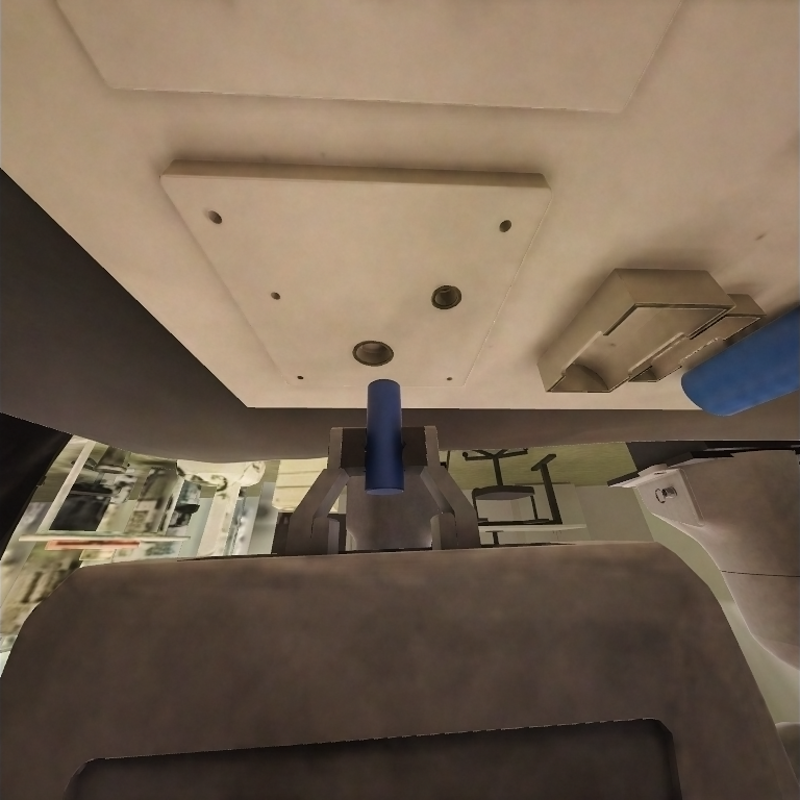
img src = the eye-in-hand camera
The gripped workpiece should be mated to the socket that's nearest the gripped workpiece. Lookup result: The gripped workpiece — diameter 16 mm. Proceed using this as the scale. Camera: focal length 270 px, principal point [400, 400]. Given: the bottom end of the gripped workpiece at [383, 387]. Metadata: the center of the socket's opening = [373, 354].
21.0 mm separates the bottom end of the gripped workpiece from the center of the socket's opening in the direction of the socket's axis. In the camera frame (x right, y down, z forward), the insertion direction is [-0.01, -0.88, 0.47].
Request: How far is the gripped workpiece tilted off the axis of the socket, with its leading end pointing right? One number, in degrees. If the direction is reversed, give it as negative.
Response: -1
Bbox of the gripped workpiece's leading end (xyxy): [367, 378, 400, 395]
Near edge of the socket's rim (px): [373, 343]
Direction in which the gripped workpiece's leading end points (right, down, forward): [-0.04, -0.88, 0.47]
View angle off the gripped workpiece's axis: 59°
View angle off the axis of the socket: 52°
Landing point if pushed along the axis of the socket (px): [384, 352]
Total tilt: 1°
